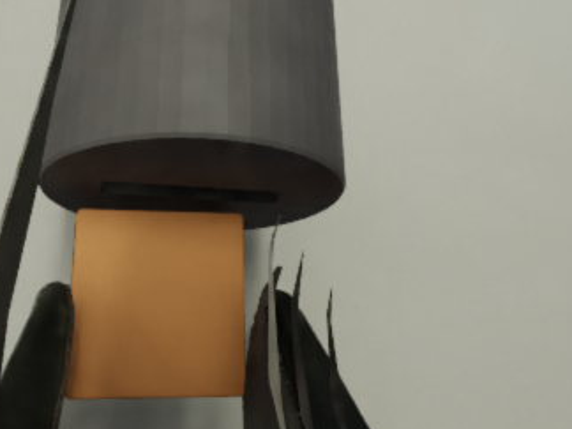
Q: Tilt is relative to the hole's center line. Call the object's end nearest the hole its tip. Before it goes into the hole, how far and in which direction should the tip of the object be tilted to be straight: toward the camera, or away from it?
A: 6° away from the camera

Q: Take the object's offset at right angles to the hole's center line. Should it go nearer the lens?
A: Yes

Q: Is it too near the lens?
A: No

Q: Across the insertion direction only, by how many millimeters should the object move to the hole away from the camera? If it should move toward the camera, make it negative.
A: -5.2 mm

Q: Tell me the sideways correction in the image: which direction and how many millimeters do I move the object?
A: Right, 4.7 mm

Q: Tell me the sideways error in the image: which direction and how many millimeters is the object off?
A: Left, 4.7 mm

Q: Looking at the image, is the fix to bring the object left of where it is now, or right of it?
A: The fix is to bring it right.
